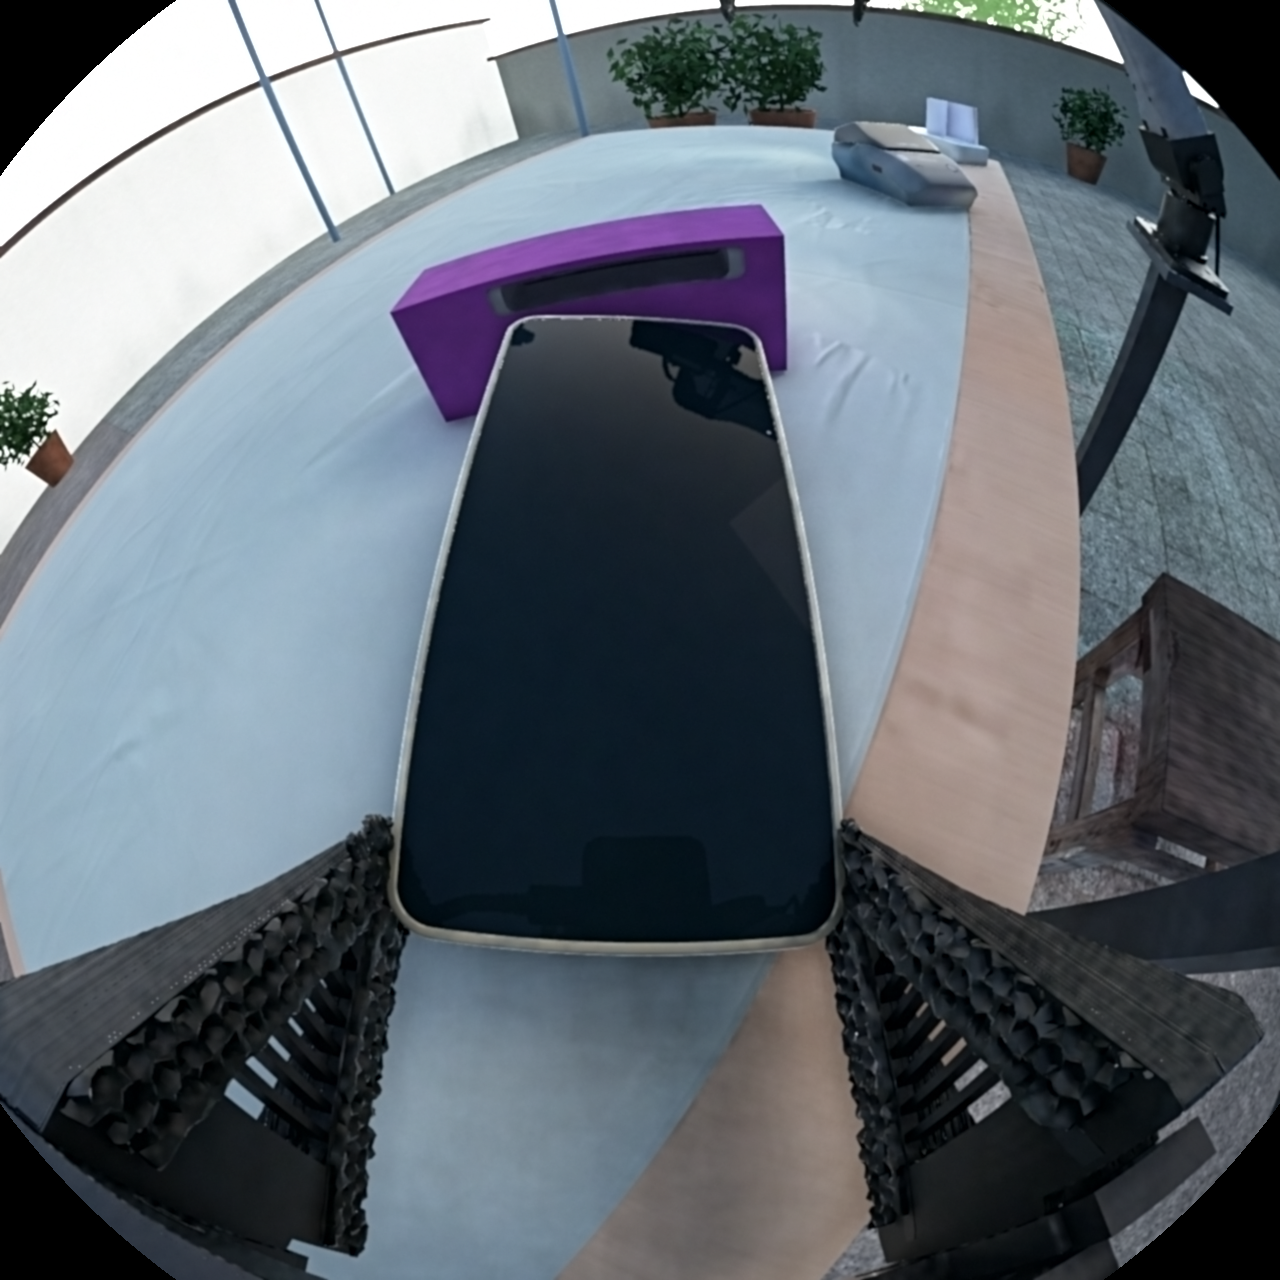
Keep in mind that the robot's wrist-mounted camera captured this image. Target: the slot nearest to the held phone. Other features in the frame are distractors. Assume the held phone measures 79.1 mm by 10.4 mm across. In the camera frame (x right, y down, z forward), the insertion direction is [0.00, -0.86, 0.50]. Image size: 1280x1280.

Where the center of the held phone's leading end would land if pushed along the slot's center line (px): (634, 301)
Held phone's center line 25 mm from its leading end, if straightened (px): (633, 366)
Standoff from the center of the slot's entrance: 22 mm

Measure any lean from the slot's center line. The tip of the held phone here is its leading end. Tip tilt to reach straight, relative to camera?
4.0° away from the camera.

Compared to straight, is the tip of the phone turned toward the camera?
Yes

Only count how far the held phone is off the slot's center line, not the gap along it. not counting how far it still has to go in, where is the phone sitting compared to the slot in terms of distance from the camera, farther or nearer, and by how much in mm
farther, 9 mm

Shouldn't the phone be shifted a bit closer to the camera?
Yes

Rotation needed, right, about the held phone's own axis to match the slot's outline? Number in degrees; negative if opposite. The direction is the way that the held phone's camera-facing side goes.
-12.7

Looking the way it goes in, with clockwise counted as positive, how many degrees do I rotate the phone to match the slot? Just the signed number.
-12.7

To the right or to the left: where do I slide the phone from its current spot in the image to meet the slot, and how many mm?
To the left, 8 mm
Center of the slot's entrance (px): (613, 277)
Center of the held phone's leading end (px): (634, 328)
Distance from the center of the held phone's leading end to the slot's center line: 12 mm
